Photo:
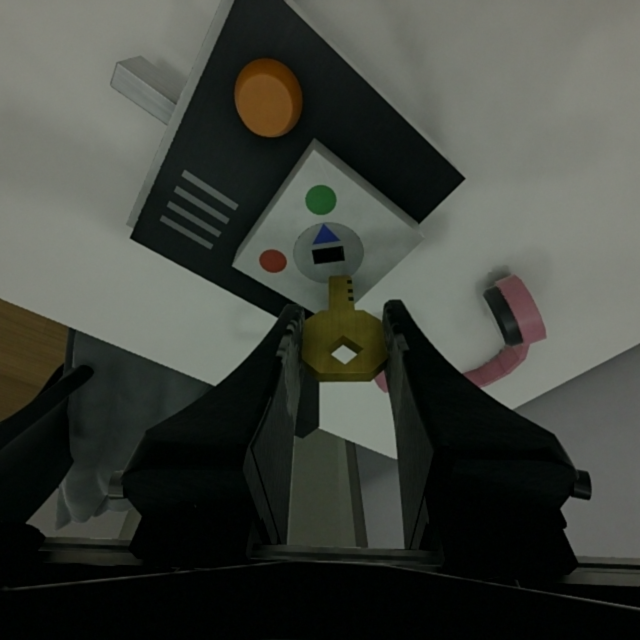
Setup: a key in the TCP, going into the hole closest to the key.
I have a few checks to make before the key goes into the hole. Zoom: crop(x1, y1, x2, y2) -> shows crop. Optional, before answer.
crop(280, 220, 390, 330)
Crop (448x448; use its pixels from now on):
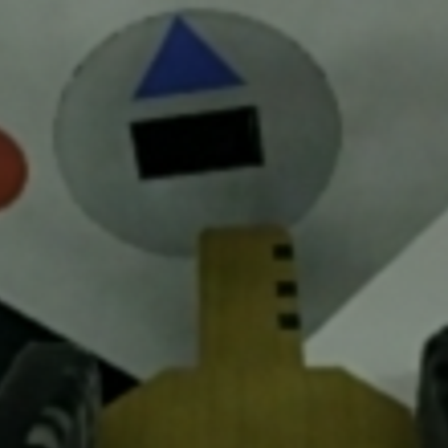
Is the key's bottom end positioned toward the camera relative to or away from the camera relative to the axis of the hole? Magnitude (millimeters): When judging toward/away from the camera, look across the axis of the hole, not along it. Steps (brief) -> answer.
Leading end at [242, 232], hole at [197, 143]
Gap along the axis ≈ 5.4 mm
Pushed straight in, it lands at [240, 203]
Its miss has a component of 62.3 px away from the camera
Scale that way ≈ 8.04 px/mm
Offset = 62.3 / 8.04 = 7.7 mm
So: away, 7.7 mm
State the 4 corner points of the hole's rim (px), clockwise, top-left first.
[135, 126], [251, 110], [258, 161], [144, 175]
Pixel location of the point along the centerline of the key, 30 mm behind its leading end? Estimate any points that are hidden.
[254, 429]
